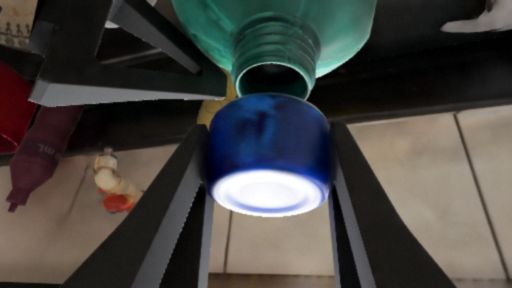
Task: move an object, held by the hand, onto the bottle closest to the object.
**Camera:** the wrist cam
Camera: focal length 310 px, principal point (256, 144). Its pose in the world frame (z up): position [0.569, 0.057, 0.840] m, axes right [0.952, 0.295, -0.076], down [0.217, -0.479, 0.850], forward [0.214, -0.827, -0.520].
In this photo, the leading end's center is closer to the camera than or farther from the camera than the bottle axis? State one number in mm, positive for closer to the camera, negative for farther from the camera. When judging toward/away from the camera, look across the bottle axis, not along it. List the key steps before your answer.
Leading end at (269, 132), bottle at (272, 89)
Gap along the axis ≈ 23.1 mm
Pushed straight on, it lands at (273, 74)
Its miss has a component of 15.0 px closer to the camera
Scale that way ≈ 2.02 px/mm
Offset = 15.0 / 2.02 = 7.4 mm
=> 7.4

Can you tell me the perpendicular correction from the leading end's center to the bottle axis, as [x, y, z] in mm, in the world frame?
[2.3, -7.1, 0.0]

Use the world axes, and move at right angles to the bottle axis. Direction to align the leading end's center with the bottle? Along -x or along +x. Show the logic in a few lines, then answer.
Move right ≈ 0.1 mm, along [0.95, 0.30, 0.00]
Move farther from the camera ≈ 7.4 mm, along [0.30, -0.95, 0.00]
x: 0.1 × 0.95 + 7.4 × 0.3 = 2.3 mm
=> +x

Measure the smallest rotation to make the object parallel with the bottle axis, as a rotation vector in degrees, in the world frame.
[2, -1, 0]

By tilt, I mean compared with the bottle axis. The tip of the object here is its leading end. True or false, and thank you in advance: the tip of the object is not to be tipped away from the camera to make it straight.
True

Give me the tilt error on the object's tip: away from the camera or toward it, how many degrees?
Away from the camera, 2°

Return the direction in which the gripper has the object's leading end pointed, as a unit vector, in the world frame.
[-0.01, -0.04, -1.00]

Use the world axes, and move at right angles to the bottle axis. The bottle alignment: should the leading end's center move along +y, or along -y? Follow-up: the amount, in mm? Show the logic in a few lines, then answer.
Move right ≈ 0.1 mm, along [0.95, 0.30, 0.00]
Move farther from the camera ≈ 7.4 mm, along [0.30, -0.95, 0.00]
y: 0.1 × 0.3 + 7.4 × -0.95 = -7.0 mm
=> 7.0 mm -y

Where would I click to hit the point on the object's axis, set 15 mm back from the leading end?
(267, 178)

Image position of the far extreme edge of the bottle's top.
(270, 113)

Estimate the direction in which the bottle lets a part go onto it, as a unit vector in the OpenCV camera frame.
[0.08, -0.85, 0.52]

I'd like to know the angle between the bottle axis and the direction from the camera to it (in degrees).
48

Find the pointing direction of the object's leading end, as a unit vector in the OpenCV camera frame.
[0.05, -0.83, 0.55]

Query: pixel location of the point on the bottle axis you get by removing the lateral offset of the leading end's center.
(268, 145)
